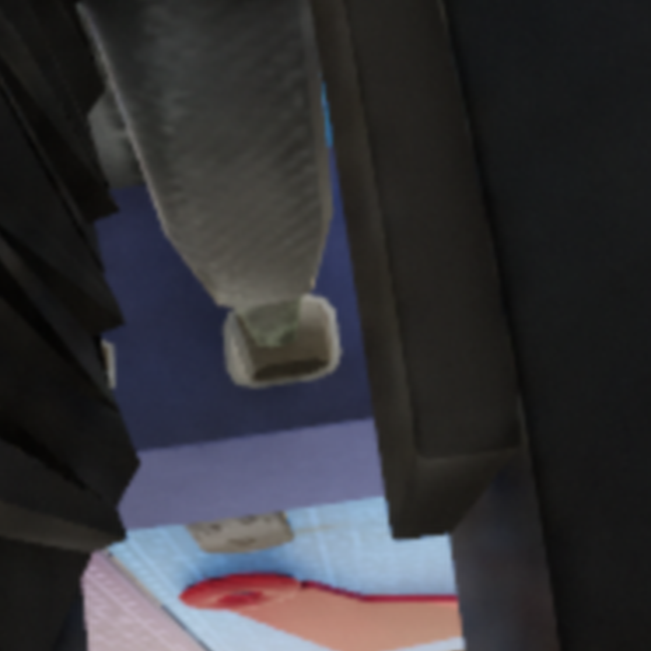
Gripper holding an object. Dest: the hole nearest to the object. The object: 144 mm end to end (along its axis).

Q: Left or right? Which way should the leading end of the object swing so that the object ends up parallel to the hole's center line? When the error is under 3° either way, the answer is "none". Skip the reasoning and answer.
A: none
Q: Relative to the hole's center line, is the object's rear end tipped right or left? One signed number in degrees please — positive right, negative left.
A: +1
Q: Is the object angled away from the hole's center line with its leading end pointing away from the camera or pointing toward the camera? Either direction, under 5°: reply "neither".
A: neither
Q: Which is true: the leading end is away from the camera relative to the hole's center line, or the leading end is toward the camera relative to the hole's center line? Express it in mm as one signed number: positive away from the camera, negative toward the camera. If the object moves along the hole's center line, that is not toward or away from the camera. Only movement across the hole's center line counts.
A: -8.2
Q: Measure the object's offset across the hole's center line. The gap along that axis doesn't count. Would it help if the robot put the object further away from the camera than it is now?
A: Yes
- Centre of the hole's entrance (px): [281, 340]
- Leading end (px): [277, 342]
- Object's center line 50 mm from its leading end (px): [208, 38]
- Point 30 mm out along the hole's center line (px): [245, 211]
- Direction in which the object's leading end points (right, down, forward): [0.11, 0.41, 0.91]
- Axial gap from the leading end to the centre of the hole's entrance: 16.7 mm
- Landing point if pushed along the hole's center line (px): [293, 401]
